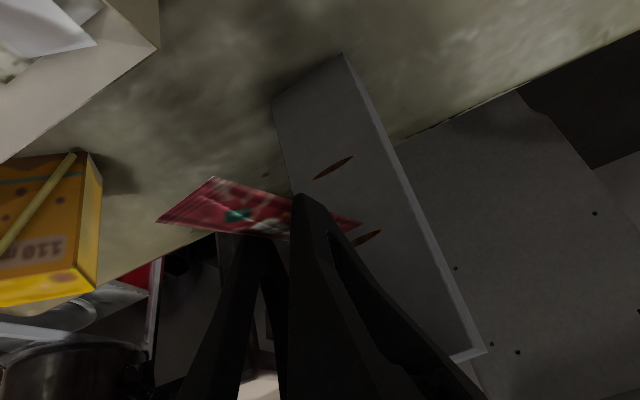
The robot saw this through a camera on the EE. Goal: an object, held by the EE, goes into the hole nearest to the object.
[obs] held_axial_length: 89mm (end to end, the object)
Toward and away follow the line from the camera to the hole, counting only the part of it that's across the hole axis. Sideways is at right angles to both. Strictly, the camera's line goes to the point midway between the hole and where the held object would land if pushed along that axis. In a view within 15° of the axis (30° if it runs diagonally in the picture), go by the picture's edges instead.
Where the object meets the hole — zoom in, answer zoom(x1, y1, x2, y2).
zoom(180, 40, 450, 310)
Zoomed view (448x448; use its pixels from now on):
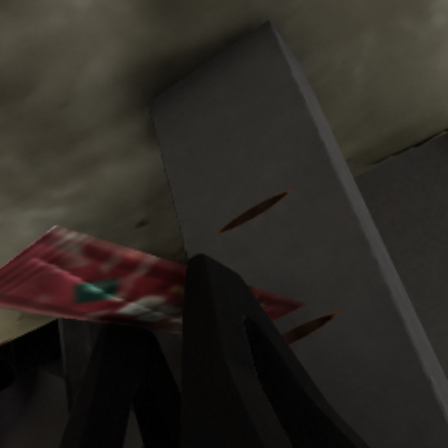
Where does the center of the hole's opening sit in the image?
[294, 335]
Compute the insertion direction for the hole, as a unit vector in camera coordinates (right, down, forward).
[0.51, 0.36, 0.78]
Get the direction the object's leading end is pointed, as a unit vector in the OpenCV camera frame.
[0.51, 0.18, 0.84]
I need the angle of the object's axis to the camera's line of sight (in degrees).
28.5 degrees
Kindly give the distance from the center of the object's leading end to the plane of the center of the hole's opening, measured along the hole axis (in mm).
10 mm
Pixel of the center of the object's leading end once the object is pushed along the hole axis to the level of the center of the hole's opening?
[286, 333]
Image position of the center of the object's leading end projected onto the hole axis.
[277, 324]
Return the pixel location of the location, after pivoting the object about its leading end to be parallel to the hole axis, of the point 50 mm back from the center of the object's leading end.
[157, 251]
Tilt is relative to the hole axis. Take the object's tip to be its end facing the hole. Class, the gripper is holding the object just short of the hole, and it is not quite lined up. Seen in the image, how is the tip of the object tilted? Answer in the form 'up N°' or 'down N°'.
up 9.5°
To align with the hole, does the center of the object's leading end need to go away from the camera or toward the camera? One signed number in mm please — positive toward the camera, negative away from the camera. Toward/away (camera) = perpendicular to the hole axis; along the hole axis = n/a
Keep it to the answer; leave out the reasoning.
3
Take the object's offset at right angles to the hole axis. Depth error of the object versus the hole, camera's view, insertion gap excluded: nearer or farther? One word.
farther
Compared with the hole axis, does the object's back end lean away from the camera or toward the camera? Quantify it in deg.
Toward, 6.4 degrees
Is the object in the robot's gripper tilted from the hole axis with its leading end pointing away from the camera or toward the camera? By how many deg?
Away, 6.4 degrees
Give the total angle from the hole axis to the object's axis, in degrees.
11.4 degrees
